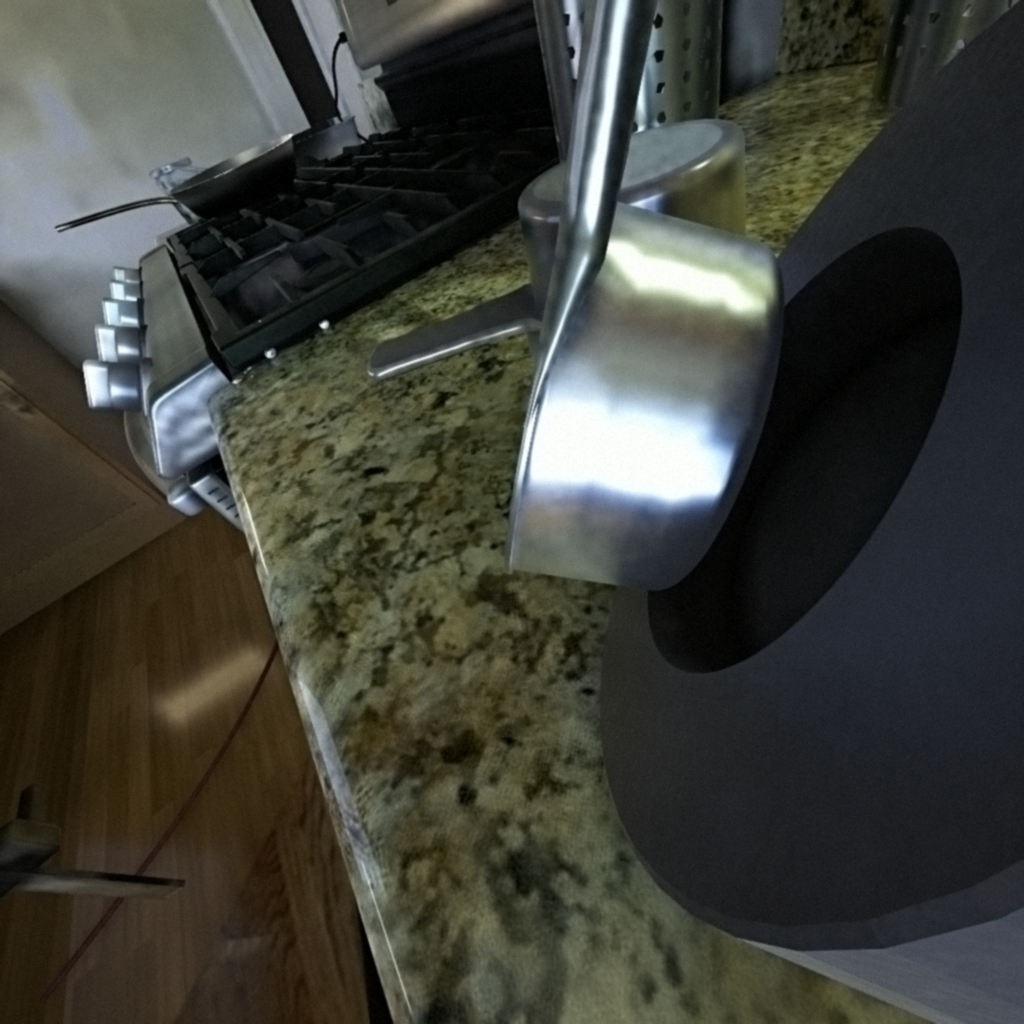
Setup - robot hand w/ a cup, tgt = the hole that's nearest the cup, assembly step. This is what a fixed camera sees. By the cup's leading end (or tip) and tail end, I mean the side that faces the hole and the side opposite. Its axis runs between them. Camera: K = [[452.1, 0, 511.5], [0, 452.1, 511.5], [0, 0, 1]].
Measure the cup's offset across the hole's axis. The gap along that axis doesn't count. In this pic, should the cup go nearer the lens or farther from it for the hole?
Nearer
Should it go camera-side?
Yes.
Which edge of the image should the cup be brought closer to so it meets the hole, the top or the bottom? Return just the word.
bottom
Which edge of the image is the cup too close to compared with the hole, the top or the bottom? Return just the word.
top
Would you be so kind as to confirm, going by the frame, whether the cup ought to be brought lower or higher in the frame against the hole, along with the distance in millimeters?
Lower, 2 mm
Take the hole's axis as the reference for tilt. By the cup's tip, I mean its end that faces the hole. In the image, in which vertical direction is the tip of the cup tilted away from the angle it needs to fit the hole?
Up
